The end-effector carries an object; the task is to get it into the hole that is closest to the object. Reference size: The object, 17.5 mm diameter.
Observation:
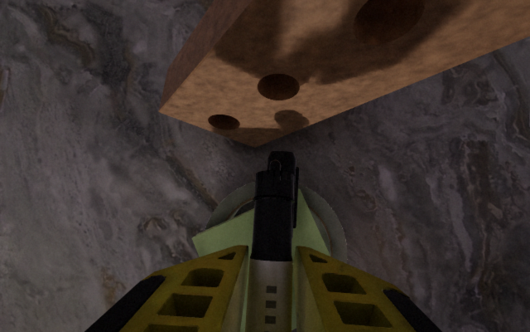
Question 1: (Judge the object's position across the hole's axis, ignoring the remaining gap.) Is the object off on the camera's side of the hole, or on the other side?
the camera's side
